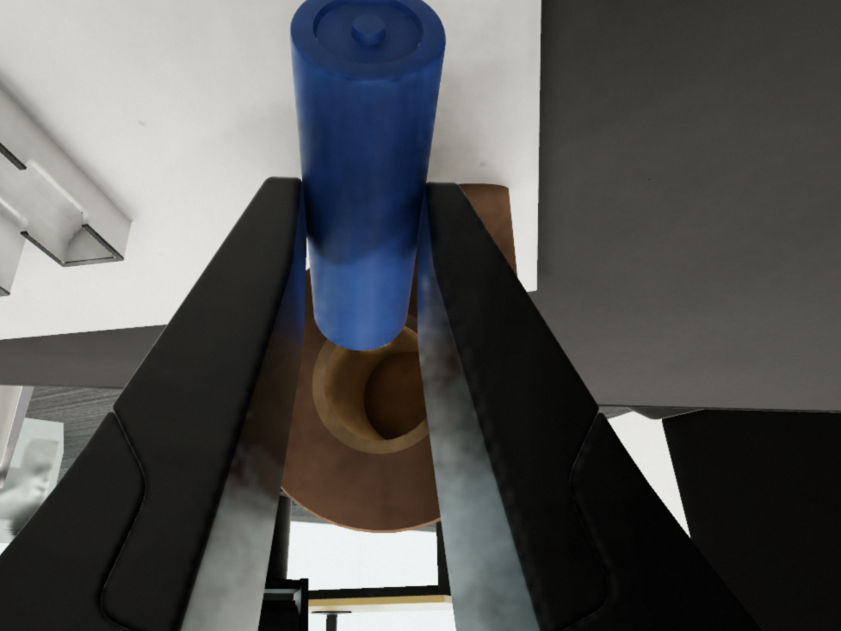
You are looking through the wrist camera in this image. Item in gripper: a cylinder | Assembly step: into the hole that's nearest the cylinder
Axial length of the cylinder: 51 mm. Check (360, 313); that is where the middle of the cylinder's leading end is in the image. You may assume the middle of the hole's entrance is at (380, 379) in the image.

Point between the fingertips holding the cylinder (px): (356, 208)
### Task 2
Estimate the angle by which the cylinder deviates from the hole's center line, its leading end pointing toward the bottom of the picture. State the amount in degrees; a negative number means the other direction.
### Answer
+19
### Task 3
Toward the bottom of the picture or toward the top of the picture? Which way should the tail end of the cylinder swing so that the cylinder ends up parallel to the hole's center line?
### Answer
Down
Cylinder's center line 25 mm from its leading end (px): (364, 209)
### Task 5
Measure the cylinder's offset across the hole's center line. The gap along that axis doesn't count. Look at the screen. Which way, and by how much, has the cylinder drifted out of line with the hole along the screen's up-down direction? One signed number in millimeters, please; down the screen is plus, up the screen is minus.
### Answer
-9 mm
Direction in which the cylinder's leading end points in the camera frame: [-0.08, 0.52, 0.85]
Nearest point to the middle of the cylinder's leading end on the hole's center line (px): (362, 369)
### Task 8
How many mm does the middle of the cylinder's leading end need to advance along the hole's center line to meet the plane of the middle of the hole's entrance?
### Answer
Can't tell exactly when looking along the axis: about 4 to 17 mm. A side view would settle it.
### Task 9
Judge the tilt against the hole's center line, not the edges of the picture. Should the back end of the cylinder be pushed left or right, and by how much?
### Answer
Left, 14°
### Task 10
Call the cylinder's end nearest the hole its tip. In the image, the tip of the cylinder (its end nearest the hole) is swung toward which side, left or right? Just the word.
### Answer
left
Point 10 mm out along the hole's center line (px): (366, 371)
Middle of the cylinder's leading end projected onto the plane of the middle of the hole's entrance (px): (378, 329)
